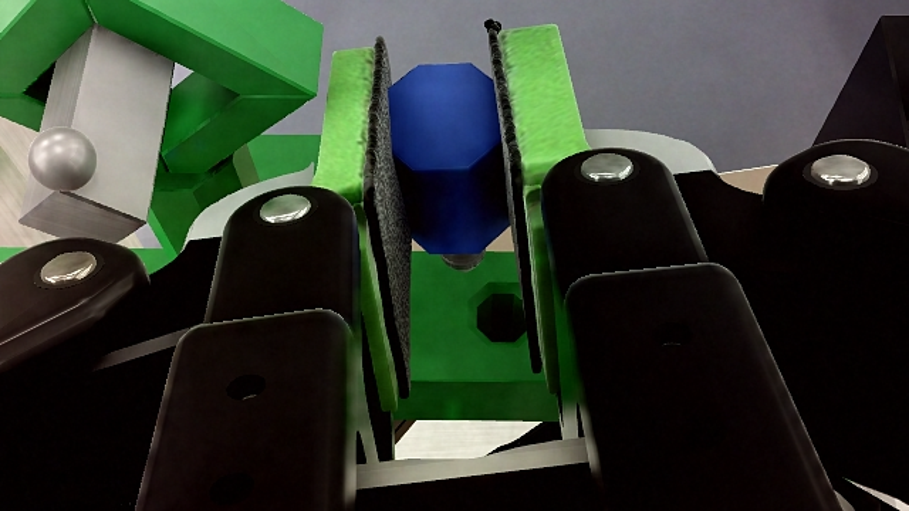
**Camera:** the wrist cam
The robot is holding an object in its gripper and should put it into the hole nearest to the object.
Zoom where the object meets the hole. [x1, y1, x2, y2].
[340, 150, 660, 470]
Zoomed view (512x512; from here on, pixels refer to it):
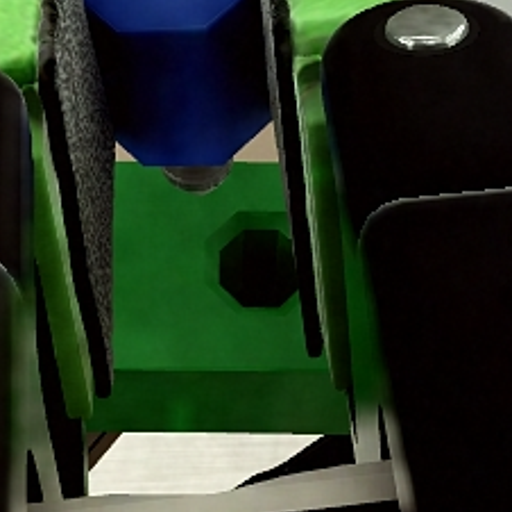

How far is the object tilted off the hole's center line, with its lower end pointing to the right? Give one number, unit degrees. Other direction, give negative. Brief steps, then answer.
Lower end at (199, 178)
30 mm back along its center line: (173, 1)
If it were straight, that would be at (194, 6)
The difference has a component of 21.4 px to the left
At about 12.71 px/mm, that's 21.4 / 12.71 = 1.7 mm
Its tail end leans asin(1.7 / 30) = 3° that way, so its lower end points to the right
=> +3

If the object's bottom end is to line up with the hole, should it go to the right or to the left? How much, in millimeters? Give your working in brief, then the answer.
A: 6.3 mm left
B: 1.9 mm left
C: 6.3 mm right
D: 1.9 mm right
Lower end at (199, 178), hole at (261, 262)
Gap along the axis ≈ 20.8 mm
Pushed straight in, it lands at (202, 267)
Its miss has a component of 59.5 px to the left
Scale that way ≈ 9.48 px/mm
Offset = 59.5 / 9.48 = 6.3 mm
=> C

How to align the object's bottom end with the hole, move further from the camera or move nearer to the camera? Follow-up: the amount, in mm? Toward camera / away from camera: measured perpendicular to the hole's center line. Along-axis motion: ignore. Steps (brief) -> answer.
Lower end at (199, 178), hole at (261, 262)
Gap along the axis ≈ 20.8 mm
Pushed straight in, it lands at (202, 267)
Its miss has a component of 6.2 px nearer to the camera
Scale that way ≈ 8.72 px/mm
Offset = 6.2 / 8.72 = 0.7 mm
=> 0.7 mm further

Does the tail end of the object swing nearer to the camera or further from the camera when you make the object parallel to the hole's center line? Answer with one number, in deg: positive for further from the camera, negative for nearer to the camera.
-1

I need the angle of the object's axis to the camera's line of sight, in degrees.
28

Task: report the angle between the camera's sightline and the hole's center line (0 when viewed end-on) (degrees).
24
